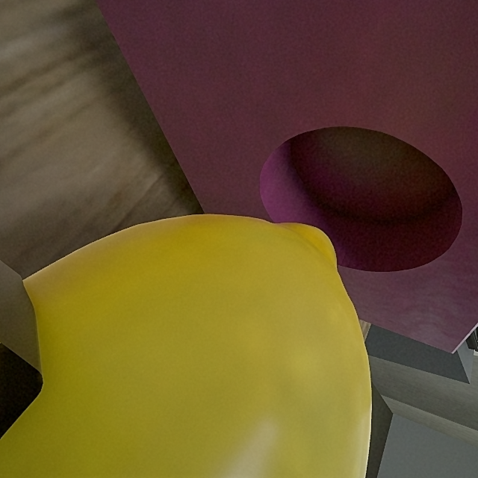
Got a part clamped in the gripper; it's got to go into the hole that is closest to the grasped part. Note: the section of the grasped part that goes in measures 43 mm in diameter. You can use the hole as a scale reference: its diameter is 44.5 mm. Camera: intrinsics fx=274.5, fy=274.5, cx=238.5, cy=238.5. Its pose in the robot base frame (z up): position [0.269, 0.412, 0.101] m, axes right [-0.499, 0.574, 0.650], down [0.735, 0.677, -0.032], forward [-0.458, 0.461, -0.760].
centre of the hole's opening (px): [342, 213]
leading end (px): [320, 233]
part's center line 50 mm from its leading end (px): [129, 450]
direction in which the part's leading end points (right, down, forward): [0.67, -0.66, 0.33]
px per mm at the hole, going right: 4.4
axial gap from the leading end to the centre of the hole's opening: 10.6 mm
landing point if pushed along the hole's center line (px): [336, 200]

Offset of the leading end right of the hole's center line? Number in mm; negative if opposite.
-2.5

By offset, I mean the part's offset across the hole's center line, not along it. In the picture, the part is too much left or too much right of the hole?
Too much left

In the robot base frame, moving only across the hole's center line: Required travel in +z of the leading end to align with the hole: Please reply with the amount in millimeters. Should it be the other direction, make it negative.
-0.4

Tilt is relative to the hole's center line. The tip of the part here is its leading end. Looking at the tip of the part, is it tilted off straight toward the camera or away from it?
Toward

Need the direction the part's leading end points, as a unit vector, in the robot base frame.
[-0.97, 0.09, 0.21]

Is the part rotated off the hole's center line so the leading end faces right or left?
right

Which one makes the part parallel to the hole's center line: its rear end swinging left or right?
right

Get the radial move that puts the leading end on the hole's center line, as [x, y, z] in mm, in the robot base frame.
[0.0, 4.1, -0.4]

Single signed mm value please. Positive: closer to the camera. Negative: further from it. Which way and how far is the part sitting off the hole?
3.4

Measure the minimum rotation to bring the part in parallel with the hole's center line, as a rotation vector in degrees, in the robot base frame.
[0, -12, 5]
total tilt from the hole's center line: 13 degrees
